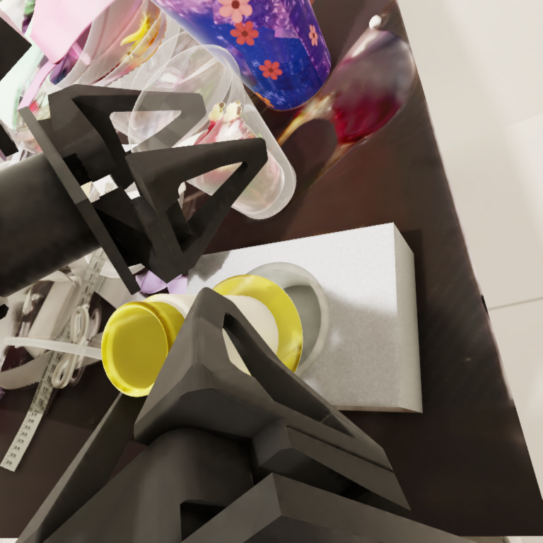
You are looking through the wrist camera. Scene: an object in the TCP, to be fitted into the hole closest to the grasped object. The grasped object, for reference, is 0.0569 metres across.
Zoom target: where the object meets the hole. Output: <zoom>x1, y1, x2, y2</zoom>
<zoom>60, 223, 380, 543</zoom>
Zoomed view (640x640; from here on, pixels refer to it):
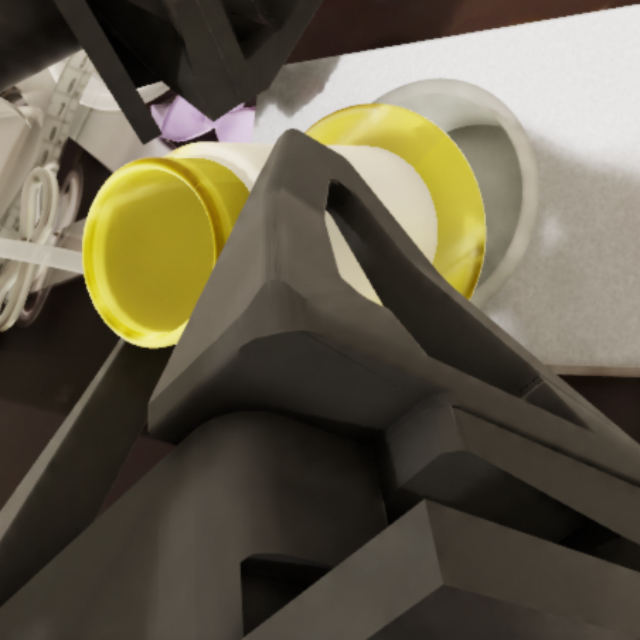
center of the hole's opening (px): (418, 199)
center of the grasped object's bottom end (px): (371, 228)
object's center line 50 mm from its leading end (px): (224, 243)
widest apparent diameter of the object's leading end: 253 px
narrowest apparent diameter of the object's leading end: 214 px
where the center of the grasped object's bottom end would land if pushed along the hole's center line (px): (429, 249)
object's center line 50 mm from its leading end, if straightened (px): (223, 174)

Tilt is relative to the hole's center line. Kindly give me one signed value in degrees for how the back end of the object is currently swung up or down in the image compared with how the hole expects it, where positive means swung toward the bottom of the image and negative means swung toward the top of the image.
+13°

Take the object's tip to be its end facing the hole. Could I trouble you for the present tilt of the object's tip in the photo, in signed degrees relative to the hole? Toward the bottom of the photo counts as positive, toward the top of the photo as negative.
-13°

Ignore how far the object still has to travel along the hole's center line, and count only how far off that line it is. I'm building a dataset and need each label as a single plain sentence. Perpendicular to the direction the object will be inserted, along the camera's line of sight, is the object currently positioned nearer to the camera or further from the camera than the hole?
It is positioned nearer to the camera.

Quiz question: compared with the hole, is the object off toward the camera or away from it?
Toward it

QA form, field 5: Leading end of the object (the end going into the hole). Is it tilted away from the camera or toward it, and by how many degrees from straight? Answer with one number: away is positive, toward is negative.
7°

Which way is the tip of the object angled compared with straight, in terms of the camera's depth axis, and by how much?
Away from the camera, 7°
